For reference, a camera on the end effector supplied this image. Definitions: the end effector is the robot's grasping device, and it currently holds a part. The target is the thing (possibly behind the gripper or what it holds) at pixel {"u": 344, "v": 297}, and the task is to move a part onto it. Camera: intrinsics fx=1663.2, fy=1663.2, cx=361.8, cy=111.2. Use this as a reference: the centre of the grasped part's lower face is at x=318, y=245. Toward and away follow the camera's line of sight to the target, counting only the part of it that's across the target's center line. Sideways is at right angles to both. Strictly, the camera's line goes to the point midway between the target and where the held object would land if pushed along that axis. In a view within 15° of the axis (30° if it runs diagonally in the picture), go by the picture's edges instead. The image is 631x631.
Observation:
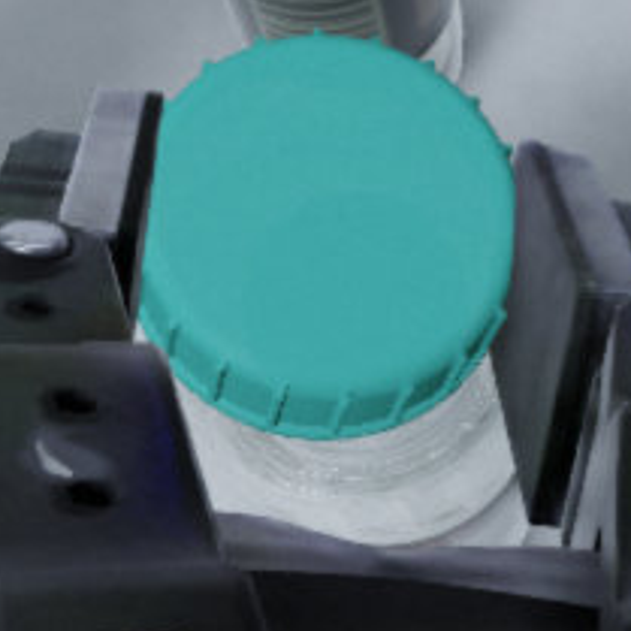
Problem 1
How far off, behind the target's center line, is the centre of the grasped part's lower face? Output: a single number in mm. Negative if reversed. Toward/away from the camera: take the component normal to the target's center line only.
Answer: +0.4
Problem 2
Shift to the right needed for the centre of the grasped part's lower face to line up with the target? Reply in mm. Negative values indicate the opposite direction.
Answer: +0.4
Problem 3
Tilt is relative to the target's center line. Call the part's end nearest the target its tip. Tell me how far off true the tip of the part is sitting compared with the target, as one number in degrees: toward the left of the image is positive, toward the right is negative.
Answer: 14°
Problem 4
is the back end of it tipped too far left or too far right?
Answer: right
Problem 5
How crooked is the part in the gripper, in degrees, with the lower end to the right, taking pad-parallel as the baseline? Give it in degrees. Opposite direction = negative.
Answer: 0
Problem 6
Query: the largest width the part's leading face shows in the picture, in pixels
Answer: 391 px
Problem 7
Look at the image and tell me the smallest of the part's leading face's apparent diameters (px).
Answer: 365 px
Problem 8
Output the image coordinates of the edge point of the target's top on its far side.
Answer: x=268, y=121
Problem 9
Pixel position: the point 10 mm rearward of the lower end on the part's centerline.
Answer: x=330, y=208
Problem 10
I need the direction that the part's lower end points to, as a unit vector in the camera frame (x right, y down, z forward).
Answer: [-0.14, 0.44, 0.89]
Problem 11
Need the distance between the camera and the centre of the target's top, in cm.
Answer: 19.0 cm
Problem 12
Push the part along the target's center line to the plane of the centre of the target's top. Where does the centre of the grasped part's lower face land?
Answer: x=340, y=295
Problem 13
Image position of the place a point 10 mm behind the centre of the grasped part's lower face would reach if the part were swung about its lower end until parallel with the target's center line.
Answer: x=305, y=215
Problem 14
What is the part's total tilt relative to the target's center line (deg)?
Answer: 14°
